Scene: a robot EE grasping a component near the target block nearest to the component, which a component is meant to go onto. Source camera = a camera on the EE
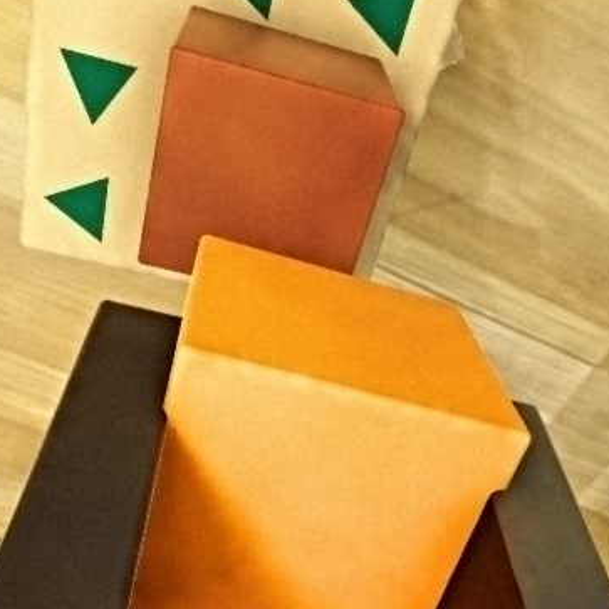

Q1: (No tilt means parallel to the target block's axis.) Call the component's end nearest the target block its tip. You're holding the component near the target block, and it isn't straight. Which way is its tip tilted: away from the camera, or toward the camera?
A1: away

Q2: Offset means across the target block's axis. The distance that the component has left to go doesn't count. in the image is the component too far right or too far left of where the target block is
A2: too far right

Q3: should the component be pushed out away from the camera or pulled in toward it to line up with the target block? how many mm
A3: pulled in toward the camera, 12.3 mm

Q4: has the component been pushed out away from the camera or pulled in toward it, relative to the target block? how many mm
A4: pushed out away from the camera, 12.3 mm

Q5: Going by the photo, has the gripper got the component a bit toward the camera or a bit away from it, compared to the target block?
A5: A bit away from the camera, 12.3 mm.

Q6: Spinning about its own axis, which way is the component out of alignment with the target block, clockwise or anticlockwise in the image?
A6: It's out clockwise.

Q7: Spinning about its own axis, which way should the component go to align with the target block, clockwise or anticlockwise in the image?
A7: It should go anticlockwise.
